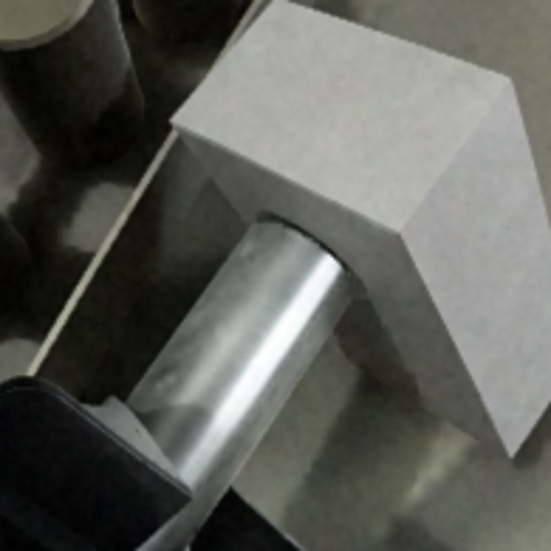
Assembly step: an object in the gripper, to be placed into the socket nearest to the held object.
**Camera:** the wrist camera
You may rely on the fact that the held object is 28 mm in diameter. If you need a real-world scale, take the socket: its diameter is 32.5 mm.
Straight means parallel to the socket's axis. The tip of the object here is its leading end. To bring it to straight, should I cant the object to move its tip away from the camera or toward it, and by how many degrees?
Tip toward the camera, 8.4°
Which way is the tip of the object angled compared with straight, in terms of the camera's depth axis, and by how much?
Away from the camera, 8.4°
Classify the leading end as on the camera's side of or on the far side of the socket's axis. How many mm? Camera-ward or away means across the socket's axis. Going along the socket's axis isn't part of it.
Unclear from this view: probably between 7 mm to the camera's side and 5 mm to the far side. A closer look or another angle would help.
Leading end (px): (304, 259)
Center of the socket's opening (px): (310, 255)
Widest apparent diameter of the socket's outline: 141 px
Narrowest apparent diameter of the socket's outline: 32 px
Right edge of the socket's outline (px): (366, 298)
